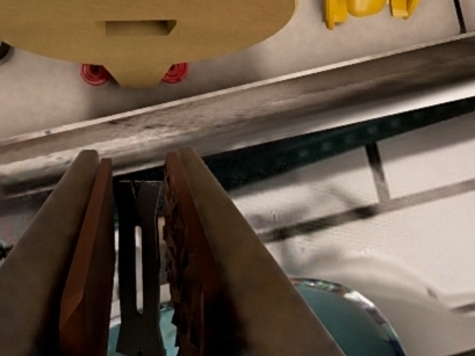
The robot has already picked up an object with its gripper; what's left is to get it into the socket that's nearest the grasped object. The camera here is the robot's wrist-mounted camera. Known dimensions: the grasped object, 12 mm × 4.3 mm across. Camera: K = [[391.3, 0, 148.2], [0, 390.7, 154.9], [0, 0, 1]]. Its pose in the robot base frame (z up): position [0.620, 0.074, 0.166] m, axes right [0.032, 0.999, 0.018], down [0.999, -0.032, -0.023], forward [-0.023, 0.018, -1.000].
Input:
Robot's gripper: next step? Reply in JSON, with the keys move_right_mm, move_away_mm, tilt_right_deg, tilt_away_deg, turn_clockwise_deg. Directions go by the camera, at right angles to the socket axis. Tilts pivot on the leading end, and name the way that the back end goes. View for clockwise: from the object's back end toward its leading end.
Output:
{"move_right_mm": -0.1, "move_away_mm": -0.4, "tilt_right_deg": 0, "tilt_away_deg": -1, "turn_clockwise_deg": 21}
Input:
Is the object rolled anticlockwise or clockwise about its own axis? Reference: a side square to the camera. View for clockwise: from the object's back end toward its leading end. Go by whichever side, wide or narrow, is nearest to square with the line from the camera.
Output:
anticlockwise
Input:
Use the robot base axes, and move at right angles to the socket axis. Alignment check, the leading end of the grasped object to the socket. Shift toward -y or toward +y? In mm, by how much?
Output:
-y, 0.1 mm
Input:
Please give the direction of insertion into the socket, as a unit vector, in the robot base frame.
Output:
[-1.00, 0.01, 0.00]
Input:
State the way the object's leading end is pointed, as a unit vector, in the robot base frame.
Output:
[-1.00, 0.01, 0.02]
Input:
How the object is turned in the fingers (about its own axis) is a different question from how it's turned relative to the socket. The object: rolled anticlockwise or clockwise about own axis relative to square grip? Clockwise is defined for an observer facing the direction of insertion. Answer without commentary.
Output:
anticlockwise
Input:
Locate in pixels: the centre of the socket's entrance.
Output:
x=136, y=28
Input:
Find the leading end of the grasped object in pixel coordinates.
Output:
x=139, y=180
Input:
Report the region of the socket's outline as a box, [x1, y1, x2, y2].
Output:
[94, 19, 176, 36]
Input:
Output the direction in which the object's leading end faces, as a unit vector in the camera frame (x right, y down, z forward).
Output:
[-0.02, -1.00, 0.00]
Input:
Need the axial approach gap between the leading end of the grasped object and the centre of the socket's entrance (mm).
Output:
34.6 mm
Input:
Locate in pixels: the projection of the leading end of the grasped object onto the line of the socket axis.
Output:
x=139, y=180
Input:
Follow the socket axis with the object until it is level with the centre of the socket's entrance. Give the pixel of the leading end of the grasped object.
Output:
x=136, y=29
